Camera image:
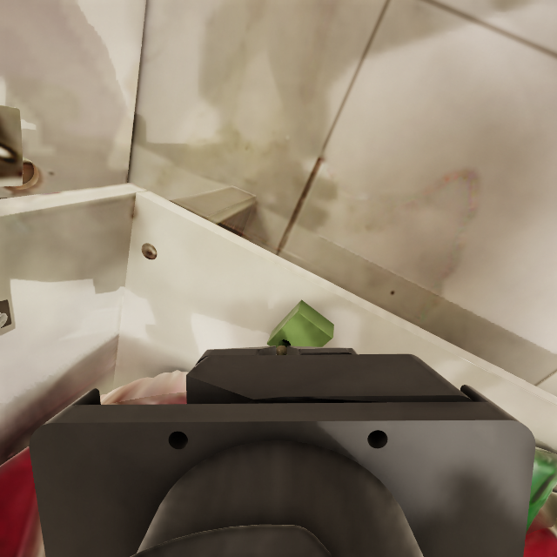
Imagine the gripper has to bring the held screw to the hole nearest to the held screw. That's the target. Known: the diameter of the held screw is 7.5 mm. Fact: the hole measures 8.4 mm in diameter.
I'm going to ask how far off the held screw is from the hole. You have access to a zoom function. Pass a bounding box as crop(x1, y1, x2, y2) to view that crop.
crop(250, 300, 350, 400)
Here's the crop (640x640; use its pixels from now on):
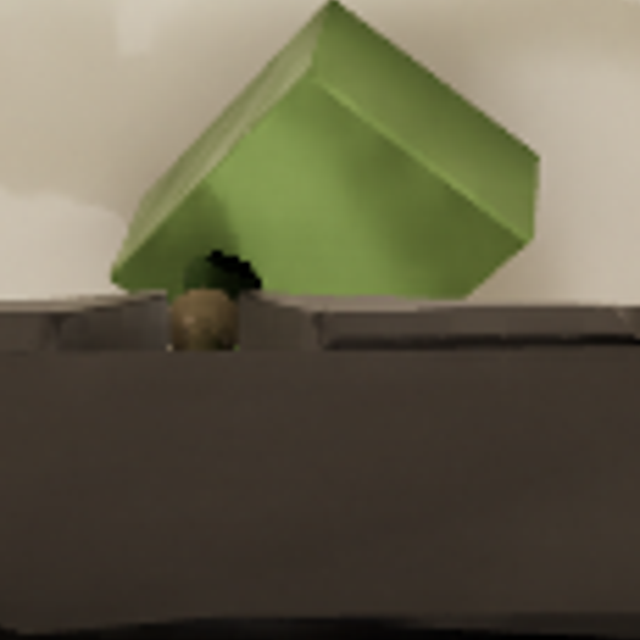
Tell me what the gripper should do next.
Tilt the held screw's rear end 8.4 degrees left and 17.8 degrees away from the camera, pivoting on its leading end. Shift the held screw 0.6 mm right. Then slide it straight in.
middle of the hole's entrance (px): (222, 286)
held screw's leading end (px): (204, 323)
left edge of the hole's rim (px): (183, 272)
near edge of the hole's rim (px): (233, 255)
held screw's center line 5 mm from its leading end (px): (204, 347)
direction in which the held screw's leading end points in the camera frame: [0.01, -0.17, 0.99]
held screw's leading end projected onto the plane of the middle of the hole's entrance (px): (217, 284)
